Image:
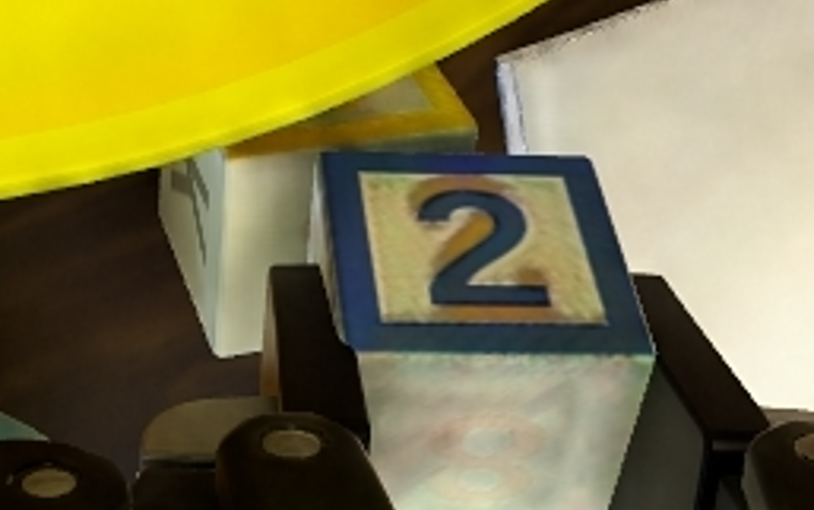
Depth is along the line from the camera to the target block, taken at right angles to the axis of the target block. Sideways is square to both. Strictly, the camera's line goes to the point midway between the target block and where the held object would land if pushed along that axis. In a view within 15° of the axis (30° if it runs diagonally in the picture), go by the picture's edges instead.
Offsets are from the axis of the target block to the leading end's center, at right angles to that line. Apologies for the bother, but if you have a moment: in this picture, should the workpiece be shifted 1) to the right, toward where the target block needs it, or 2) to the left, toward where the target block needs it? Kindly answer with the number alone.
2
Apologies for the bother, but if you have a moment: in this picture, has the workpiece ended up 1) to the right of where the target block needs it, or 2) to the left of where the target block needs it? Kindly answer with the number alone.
1
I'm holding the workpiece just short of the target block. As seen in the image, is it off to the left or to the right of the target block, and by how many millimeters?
To the right, 9 mm
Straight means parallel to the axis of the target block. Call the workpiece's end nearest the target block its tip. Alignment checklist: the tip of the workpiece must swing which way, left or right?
left
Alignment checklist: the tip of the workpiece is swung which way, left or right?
right
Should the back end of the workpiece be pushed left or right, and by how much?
Right, 13.9°
